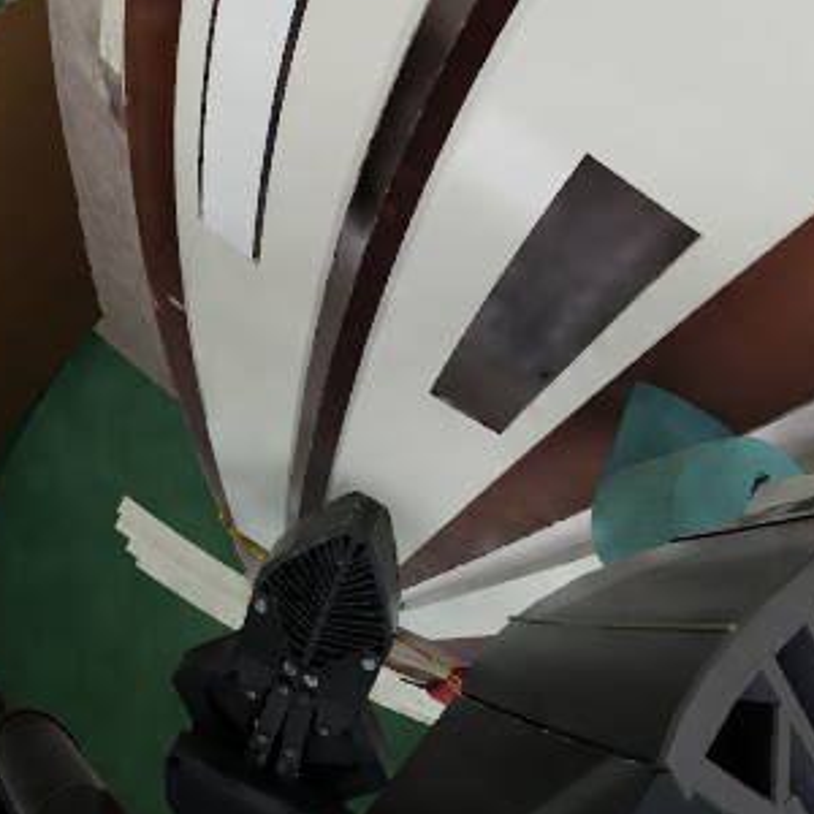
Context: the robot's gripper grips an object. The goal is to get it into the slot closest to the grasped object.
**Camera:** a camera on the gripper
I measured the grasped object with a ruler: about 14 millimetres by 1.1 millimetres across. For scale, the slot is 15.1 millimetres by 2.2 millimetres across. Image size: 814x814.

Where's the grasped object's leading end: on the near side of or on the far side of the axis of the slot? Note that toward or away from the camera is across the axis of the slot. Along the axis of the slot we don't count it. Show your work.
Leading end at (738, 520), slot at (750, 518)
Gap along the axis ≈ 5.1 mm
Pushed straight in, it lands at (721, 522)
Its miss has a component of 29.3 px to the near side
Scale that way ≈ 5.85 px/mm
Offset = 29.3 / 5.85 = 5.0 mm
Final answer: Near side
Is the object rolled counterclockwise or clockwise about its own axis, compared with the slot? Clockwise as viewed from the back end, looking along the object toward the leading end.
Clockwise
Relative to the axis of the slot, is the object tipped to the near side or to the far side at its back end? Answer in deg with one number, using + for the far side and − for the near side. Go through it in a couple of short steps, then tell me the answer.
Leading end at (738, 520)
10 mm back along its center line: (787, 514)
If it were straight, that would be at (779, 515)
The difference has a component of 8.7 px to the far side
At about 6.48 px/mm, that's 8.7 / 6.48 = 1.3 mm
Its back end leans asin(1.3 / 10) = 7° that way, so its leading end points to the near side
Final answer: 7
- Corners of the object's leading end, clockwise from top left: (760, 483), (765, 488), (715, 560), (710, 554)
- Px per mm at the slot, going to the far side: 5.7
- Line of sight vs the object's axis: 39°
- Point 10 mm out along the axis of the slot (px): (788, 513)
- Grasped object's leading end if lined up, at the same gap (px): (768, 516)
